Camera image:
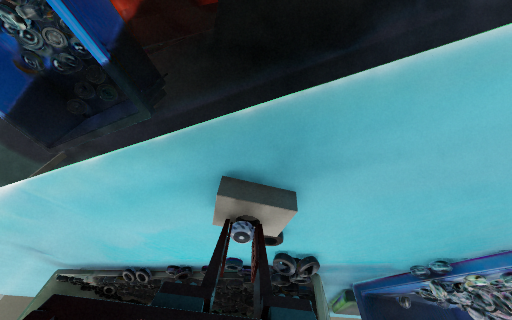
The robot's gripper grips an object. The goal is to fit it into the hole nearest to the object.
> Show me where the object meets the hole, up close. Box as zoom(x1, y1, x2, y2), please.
zoom(190, 170, 290, 270)
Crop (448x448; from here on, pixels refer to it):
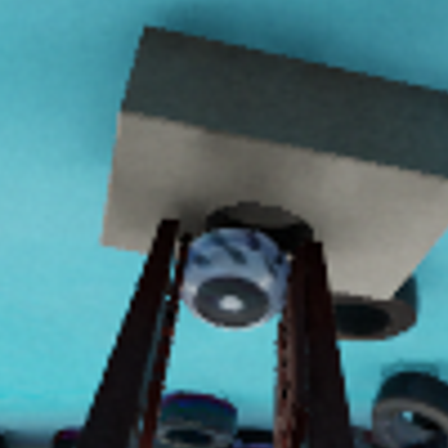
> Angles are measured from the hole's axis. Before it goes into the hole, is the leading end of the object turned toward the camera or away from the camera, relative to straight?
away
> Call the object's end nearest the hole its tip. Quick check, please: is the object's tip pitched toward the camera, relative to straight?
No
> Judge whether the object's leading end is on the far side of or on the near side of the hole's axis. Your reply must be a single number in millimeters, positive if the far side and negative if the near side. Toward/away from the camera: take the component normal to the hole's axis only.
3.8
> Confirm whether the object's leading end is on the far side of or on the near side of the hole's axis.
Far side
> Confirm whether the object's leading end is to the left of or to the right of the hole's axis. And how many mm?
3.9 mm left
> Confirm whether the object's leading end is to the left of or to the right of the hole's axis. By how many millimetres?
3.9 mm left
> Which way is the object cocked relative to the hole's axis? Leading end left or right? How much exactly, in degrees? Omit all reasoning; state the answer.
1 deg left
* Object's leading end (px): [237, 255]
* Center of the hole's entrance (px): [258, 231]
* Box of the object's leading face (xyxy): [191, 223, 283, 286]
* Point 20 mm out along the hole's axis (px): [246, 326]
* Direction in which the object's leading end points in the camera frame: [0.04, -0.48, 0.87]
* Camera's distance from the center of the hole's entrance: 18.2 cm
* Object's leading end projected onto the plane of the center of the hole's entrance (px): [240, 236]
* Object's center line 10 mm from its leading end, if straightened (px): [230, 302]
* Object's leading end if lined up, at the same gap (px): [256, 250]
